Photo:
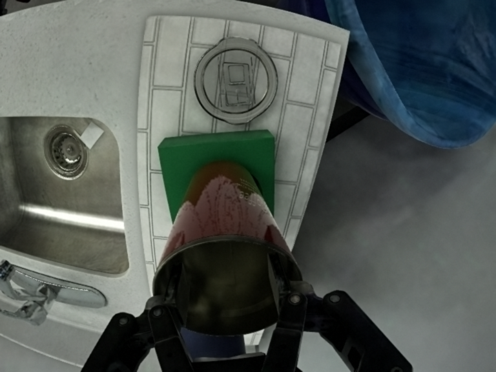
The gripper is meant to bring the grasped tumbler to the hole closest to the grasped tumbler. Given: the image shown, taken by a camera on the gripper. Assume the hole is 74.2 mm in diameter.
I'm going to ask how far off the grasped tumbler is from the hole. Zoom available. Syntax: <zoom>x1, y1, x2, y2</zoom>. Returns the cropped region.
<zoom>110, 70, 350, 310</zoom>
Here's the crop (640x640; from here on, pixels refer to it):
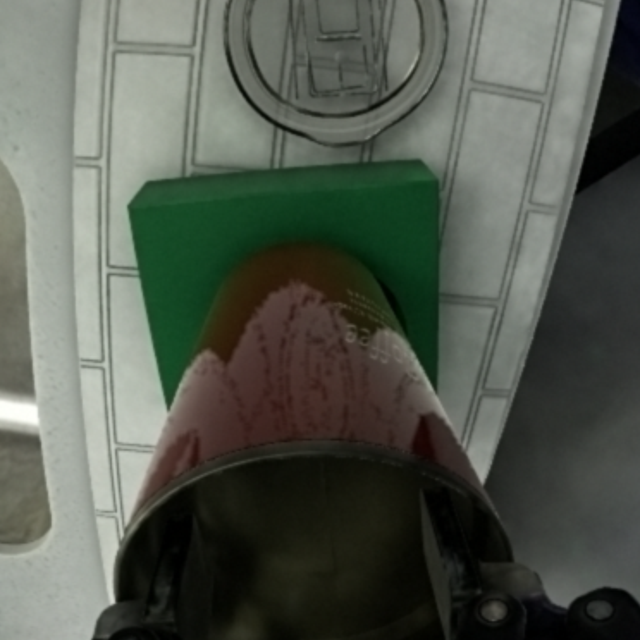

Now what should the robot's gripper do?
Shift the grasped tumbler 6.3 mm right and 11.9 mm away from the camera. Then guide it straight in.
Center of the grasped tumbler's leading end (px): (299, 323)
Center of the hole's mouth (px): (317, 344)
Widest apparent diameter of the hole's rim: 181 px
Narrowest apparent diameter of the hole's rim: 159 px
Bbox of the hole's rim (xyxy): [226, 259, 407, 418]
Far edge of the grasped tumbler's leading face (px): (306, 397)
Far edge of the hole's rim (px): (323, 418)
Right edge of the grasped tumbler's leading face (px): (386, 316)
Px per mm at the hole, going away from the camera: 2.2
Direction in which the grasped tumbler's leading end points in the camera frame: [-0.11, -0.41, 0.90]
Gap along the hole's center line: 3.5 mm
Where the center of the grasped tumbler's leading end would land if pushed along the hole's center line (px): (299, 319)
